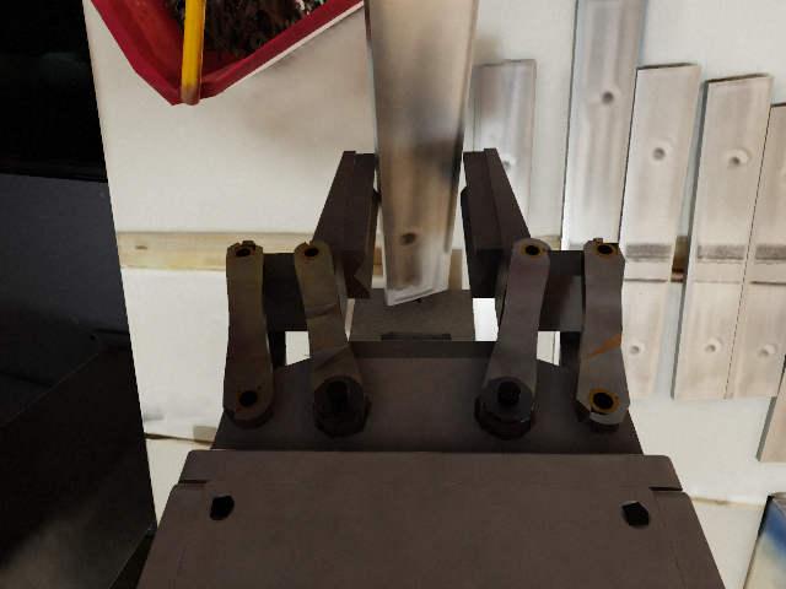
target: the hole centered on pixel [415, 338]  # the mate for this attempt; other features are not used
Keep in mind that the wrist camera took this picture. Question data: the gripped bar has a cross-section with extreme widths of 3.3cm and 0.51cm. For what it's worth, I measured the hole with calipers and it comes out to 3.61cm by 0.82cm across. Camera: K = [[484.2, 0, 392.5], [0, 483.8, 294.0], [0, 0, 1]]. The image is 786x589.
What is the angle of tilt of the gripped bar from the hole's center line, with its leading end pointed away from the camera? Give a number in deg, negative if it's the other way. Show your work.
If it were straight, the gripped bar would be seen about 44° from end-on
It's seen about 35° from end-on
Its back end leans 44 - 35 = 9° toward the camera, so its leading end points away from the camera
Answer: 9
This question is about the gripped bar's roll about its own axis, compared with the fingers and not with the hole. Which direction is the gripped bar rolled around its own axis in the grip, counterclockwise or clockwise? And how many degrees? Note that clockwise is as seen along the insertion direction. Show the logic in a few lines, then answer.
Across its leading end, its midline runs from (386, 303) to (446, 285)
Square in the fingers, that would run from (385, 294) to (448, 294)
So it's rolled about 20° counterclockwise
Answer: Counterclockwise, 20 degrees
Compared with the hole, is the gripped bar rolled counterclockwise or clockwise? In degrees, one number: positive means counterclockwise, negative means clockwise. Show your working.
Across its leading end, its midline runs from (386, 303) to (446, 285)
Matched to the hole, that would run from (385, 293) to (448, 295)
So it's rolled about 21° counterclockwise
Answer: 21
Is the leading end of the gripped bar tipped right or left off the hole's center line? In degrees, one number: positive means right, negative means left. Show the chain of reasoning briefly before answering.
Leading end at (416, 294)
50 mm back along its center line: (418, 228)
If it were straight, that would be at (416, 216)
The difference has a component of 1.6 px right
At about 2.27 px/mm, that's 1.6 / 2.27 = 0.7 mm
Its back end leans asin(0.7 / 50) = 1° that way, so its leading end points left
Answer: -1
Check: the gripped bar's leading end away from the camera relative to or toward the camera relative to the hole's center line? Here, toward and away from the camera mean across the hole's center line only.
Away
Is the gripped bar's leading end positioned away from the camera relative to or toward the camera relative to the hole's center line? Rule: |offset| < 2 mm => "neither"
Away
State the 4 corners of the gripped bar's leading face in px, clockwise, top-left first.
(385, 299), (444, 282), (448, 289), (388, 306)
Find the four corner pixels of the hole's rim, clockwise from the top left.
(381, 331), (451, 333), (451, 345), (380, 344)
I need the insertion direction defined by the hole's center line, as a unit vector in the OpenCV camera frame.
[0.04, 0.70, 0.72]
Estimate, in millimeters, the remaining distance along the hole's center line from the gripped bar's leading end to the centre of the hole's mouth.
13.2 mm
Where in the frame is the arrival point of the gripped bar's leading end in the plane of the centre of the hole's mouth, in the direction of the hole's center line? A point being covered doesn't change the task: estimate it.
(416, 311)
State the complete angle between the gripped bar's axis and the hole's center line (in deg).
9 degrees
